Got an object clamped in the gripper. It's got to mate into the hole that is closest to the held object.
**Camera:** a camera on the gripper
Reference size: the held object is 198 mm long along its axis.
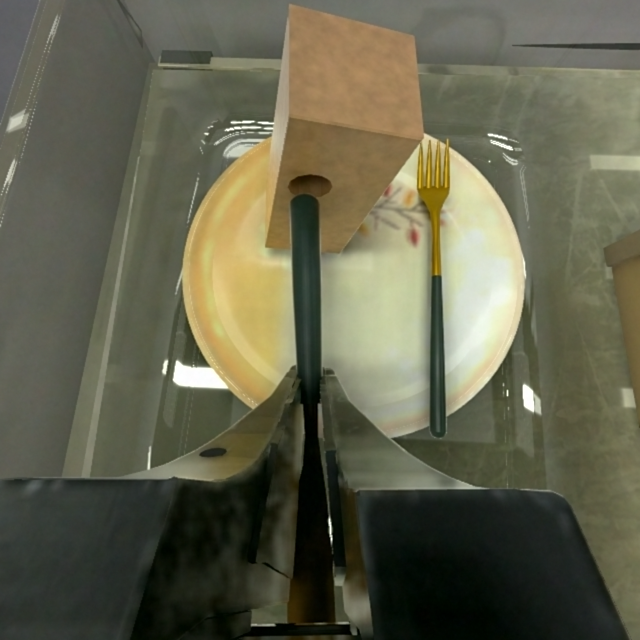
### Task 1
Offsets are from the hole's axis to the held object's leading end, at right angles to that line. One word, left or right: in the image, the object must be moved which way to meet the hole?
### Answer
right
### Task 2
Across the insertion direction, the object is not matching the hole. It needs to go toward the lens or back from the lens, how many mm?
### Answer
Toward the lens, 6.1 mm.
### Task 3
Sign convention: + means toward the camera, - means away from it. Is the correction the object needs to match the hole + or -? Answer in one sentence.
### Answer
The correction is +.
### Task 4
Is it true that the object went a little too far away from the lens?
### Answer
Yes
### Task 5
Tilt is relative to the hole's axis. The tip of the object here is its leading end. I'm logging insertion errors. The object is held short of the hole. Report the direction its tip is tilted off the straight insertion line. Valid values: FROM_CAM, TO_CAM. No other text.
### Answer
FROM_CAM
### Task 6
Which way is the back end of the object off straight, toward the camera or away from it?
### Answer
Toward the camera, by 2°.
